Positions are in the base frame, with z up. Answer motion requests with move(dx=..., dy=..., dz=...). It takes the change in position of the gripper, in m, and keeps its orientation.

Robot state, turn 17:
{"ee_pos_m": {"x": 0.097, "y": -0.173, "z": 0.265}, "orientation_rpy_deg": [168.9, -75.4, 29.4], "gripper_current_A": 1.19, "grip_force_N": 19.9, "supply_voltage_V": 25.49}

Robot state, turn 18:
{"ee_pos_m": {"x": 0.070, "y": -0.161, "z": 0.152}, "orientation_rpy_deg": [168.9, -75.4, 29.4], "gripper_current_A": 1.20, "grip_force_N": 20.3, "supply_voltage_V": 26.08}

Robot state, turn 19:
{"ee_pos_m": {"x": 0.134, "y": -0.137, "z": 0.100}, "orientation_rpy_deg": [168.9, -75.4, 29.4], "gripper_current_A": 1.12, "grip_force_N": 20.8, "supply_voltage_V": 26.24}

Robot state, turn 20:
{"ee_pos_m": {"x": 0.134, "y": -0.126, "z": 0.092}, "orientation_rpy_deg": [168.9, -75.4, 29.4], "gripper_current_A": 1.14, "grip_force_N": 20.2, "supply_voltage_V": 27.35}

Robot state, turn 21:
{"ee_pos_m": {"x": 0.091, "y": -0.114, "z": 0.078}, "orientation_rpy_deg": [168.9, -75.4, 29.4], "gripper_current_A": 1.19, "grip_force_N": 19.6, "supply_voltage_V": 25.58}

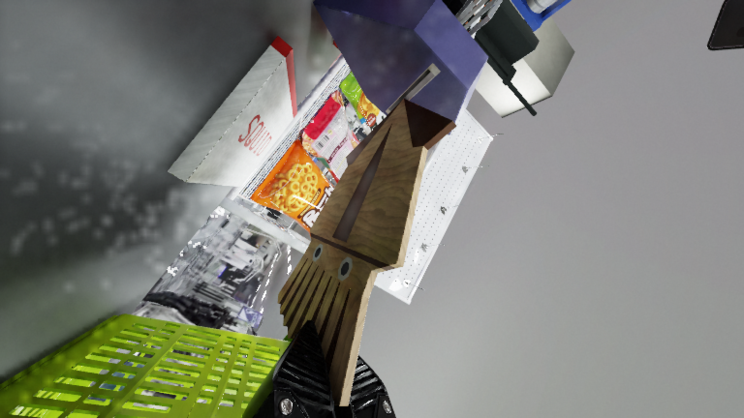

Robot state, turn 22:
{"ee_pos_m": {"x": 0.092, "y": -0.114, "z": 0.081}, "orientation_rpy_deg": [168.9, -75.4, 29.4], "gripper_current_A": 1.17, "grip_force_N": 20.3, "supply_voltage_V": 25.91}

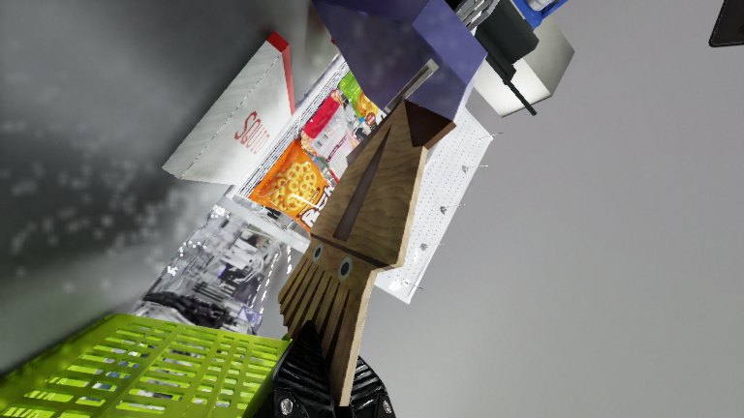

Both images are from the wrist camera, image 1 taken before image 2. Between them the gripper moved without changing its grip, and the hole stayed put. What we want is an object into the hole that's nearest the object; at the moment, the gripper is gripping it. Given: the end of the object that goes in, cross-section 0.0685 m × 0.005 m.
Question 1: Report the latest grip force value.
20.3 N
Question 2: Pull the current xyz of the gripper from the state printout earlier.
{"x": 0.092, "y": -0.114, "z": 0.081}
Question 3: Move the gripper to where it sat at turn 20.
move(dx=0.042, dy=-0.012, dz=0.011)
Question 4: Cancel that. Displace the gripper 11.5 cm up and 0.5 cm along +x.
move(dx=0.005, dy=0.000, dz=0.115)
